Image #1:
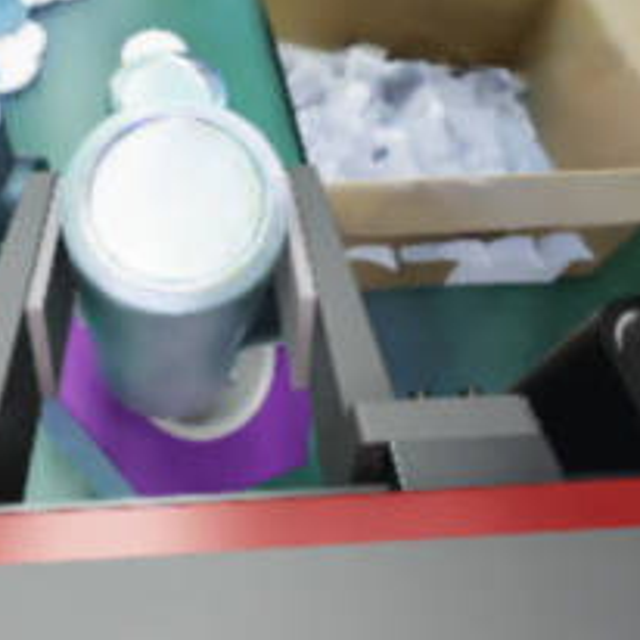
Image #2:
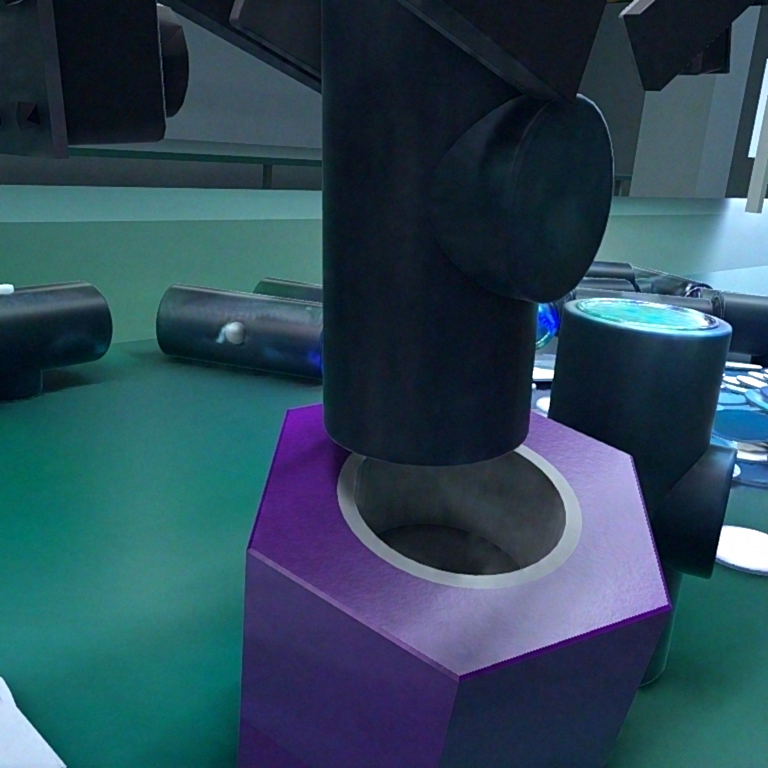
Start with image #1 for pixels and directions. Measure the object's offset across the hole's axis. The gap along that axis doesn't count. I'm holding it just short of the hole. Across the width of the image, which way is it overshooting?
To the left.

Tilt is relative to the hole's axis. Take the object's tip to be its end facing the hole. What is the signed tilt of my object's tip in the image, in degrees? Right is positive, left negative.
14°

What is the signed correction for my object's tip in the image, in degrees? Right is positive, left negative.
-14°

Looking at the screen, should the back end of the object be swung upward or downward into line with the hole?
downward

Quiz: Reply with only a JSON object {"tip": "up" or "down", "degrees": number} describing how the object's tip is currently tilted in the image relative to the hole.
{"tip": "down", "degrees": 4}

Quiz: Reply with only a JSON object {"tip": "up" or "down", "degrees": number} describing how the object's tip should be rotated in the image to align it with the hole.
{"tip": "up", "degrees": 4}
